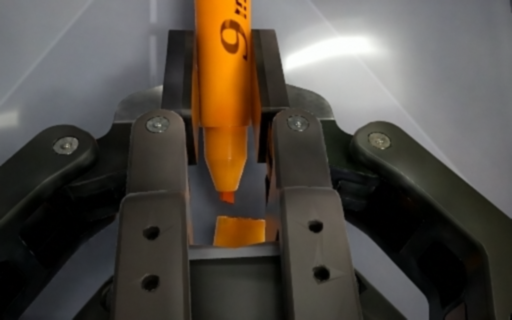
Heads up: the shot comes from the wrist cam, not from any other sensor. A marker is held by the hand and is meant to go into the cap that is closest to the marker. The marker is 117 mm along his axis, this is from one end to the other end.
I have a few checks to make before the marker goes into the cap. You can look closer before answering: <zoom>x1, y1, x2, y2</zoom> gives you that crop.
<zoom>160, 110, 300, 250</zoom>
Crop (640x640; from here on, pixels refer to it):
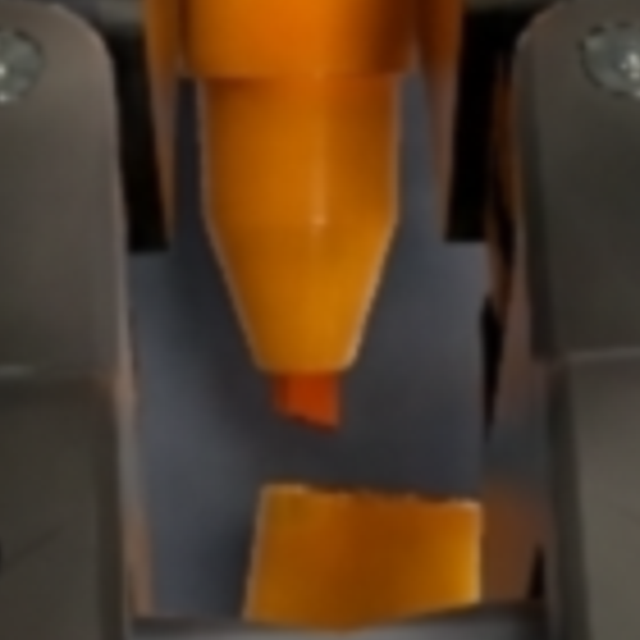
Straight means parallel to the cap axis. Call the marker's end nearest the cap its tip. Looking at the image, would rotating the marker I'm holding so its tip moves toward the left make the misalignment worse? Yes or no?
No
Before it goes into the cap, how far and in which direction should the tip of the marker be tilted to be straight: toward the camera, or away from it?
13° toward the camera
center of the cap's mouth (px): (372, 495)
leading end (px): (312, 432)
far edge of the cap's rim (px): (370, 492)
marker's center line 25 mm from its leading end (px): (304, 89)
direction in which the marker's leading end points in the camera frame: [0.01, 0.99, 0.11]
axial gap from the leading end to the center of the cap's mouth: 4.2 mm
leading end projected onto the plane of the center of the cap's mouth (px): (306, 489)
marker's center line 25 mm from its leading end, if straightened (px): (343, 97)
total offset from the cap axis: 4.8 mm
